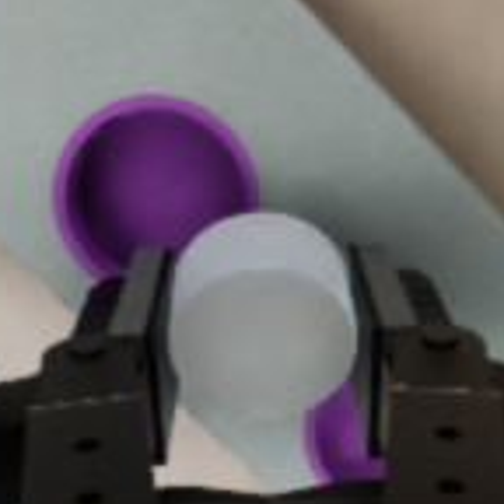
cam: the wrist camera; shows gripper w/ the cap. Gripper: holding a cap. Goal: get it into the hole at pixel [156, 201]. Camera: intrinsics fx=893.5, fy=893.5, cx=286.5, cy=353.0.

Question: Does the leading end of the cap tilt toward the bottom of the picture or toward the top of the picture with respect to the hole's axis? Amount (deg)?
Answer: up, 19°
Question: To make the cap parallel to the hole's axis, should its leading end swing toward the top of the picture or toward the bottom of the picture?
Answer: down
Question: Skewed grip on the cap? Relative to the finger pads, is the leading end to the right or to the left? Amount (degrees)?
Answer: 0°
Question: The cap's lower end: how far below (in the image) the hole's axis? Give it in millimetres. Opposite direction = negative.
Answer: 15
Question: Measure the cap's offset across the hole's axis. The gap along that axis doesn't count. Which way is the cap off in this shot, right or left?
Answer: It's off to the right.
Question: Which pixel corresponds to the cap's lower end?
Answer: (261,291)
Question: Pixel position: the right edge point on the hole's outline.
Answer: (246,201)
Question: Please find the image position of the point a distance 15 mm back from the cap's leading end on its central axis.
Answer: (263,339)
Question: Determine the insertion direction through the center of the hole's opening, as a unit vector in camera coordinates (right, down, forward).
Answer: [-0.04, -0.27, 0.96]
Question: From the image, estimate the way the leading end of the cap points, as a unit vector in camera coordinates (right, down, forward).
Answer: [-0.04, -0.57, 0.82]
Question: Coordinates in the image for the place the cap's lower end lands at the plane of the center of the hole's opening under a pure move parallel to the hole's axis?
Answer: (260,282)
